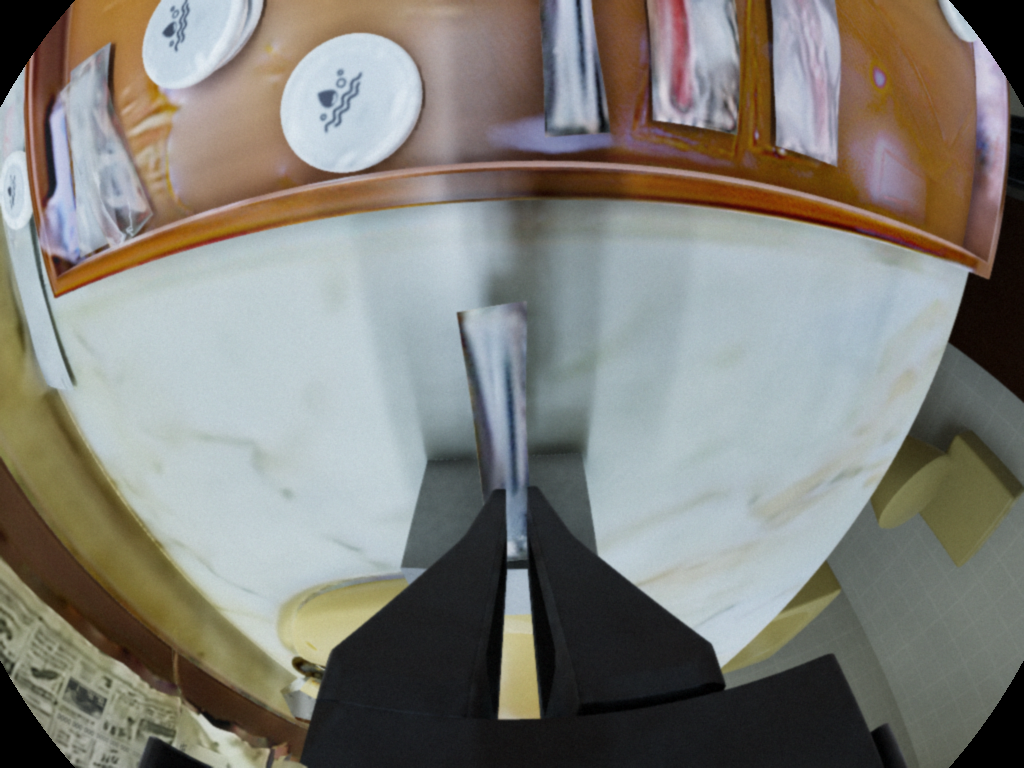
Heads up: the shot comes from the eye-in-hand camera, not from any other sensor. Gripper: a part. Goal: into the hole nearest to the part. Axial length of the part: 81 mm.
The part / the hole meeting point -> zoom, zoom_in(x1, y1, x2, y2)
zoom_in(420, 380, 650, 610)
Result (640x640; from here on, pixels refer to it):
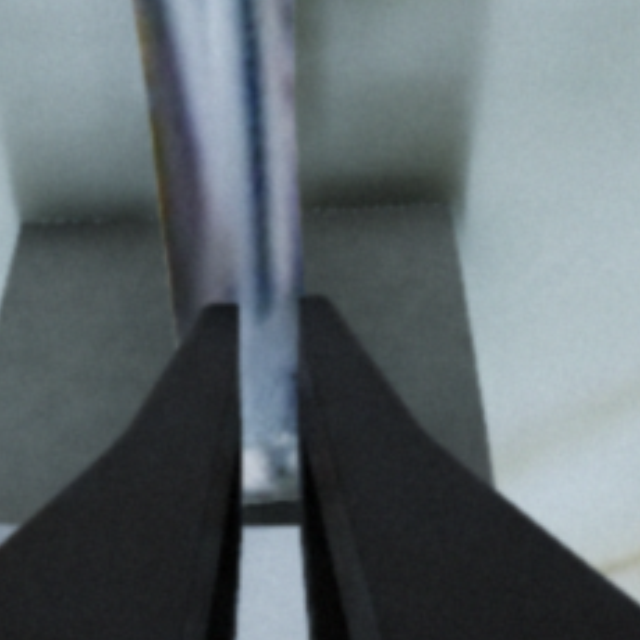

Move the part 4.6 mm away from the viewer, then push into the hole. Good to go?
No. Swing the part's rear end 2.4 deg to the left and 12.2 deg toward the viewer, pivoting on its leading end. Then make that move, and slide it straight in.

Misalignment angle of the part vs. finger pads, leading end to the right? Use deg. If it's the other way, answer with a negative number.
3.2
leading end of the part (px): (258, 506)
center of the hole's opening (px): (259, 487)
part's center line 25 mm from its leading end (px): (243, 337)
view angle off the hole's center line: 33.8 deg
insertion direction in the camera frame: [0.08, 0.84, 0.53]
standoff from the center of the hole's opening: 3.0 mm
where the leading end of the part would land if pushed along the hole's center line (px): (260, 519)
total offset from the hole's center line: 4.7 mm
